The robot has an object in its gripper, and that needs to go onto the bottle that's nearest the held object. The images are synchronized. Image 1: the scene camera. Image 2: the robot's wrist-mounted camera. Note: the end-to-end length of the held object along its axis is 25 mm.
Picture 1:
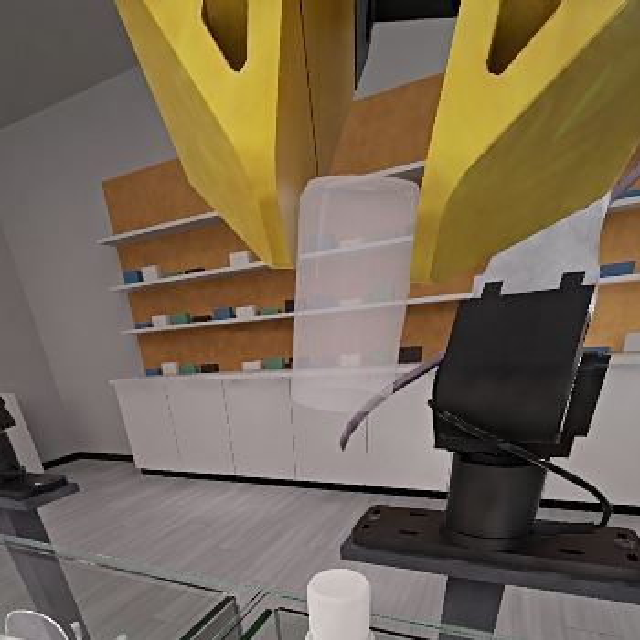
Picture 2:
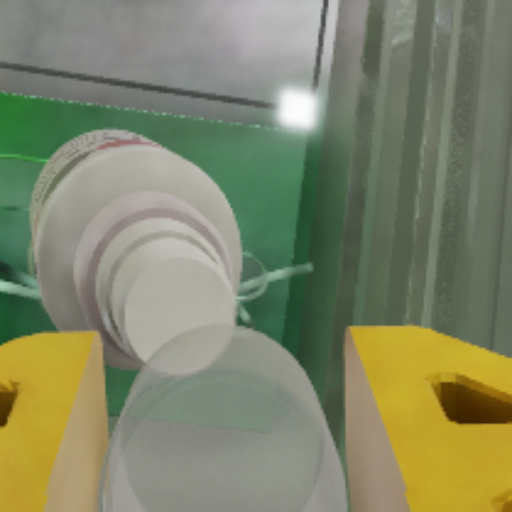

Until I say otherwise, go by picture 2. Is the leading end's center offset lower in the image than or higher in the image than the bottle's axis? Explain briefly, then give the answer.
Leading end at (222, 435), bottle at (178, 315)
Gap along the axis ≈ 33.4 mm
Pushed straight on, it lands at (179, 352)
Its miss has a component of 37.8 px down in the image
Scale that way ≈ 10.32 px/mm
Offset = 37.8 / 10.32 = 3.7 mm
So: Lower
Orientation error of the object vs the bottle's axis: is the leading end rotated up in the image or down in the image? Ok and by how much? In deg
4 deg down
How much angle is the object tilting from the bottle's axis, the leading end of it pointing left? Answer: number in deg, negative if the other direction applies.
-8
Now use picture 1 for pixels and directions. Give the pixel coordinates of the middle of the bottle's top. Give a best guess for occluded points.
(338, 582)
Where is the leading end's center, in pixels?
(340, 398)
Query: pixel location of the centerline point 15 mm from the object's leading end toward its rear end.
(352, 285)
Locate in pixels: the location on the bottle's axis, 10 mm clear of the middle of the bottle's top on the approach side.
(338, 537)
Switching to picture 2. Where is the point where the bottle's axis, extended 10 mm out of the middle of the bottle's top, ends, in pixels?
(188, 332)
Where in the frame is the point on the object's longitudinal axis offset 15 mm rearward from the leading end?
(222, 472)
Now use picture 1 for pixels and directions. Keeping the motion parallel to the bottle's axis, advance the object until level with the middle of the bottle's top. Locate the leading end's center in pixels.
(341, 573)
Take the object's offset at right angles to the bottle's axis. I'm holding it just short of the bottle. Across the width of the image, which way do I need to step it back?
To the left.
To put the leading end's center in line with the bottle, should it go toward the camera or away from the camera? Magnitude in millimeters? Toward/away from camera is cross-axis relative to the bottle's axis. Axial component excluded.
3.6 mm toward
